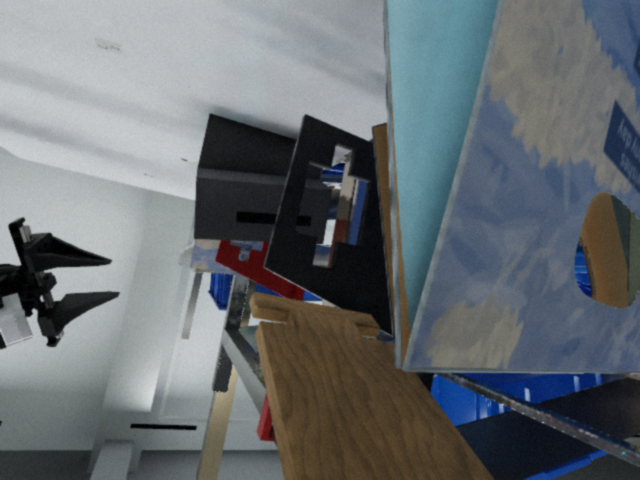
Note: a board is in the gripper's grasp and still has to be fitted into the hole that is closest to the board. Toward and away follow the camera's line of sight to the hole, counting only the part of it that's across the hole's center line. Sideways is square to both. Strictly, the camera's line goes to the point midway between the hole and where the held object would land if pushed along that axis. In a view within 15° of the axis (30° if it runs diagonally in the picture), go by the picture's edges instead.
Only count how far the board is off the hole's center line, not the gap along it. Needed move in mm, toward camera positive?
-9.2 mm
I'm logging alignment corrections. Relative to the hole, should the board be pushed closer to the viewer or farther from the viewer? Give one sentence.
It should be pushed farther from the viewer.
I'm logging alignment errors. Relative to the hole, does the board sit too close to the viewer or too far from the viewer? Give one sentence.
It sits too close to the viewer.
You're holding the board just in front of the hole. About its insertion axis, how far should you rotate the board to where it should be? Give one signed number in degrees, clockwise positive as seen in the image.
-12.5°
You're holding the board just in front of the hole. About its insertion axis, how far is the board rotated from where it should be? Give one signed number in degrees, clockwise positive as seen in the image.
+12.5°
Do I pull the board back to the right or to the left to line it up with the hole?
right
